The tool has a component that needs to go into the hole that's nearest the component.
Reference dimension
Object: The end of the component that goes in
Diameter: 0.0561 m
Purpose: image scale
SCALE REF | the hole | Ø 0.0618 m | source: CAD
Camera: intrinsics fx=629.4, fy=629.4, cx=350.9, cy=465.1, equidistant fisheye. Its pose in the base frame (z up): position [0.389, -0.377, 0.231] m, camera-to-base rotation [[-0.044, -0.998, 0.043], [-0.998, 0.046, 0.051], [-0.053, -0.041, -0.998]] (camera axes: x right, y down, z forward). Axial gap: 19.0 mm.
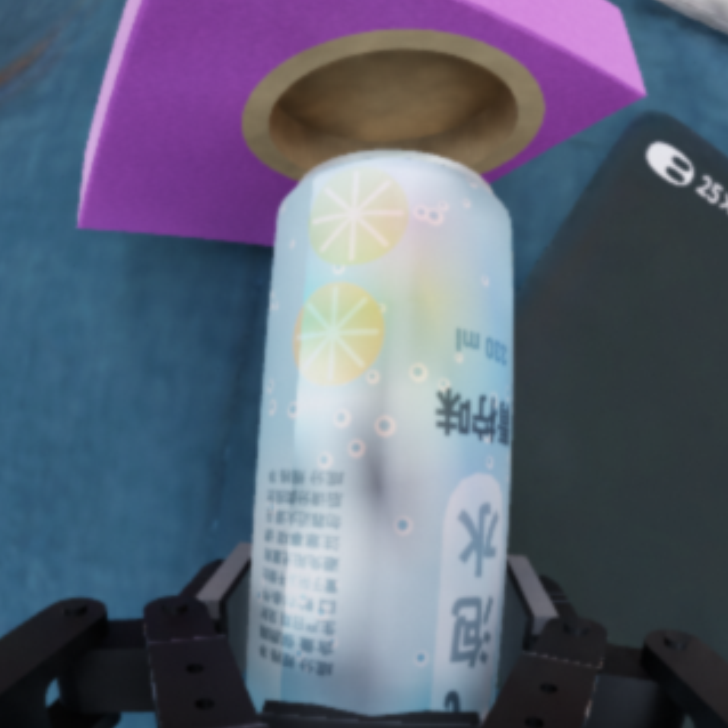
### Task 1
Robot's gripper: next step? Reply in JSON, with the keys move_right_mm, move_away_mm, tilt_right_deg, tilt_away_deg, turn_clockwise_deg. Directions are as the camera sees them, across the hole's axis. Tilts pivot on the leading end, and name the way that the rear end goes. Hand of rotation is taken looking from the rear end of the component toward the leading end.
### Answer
{"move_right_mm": 1.2, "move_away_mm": -4.5, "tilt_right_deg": 6, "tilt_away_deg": 2, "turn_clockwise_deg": 0}

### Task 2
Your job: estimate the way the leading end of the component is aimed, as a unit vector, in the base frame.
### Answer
[0.99, -0.10, -0.02]

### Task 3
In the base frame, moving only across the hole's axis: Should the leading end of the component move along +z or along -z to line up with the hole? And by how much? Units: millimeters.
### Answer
+z, 4.5 mm

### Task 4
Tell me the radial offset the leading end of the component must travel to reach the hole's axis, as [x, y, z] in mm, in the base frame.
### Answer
[0.0, -1.0, 4.5]

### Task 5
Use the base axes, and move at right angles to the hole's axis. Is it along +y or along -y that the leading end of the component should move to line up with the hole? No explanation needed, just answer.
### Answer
-y
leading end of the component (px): (394, 200)
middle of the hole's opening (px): (393, 126)
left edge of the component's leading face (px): (295, 200)
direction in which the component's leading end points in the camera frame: [0.06, -1.00, 0.06]
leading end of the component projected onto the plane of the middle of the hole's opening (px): (389, 136)
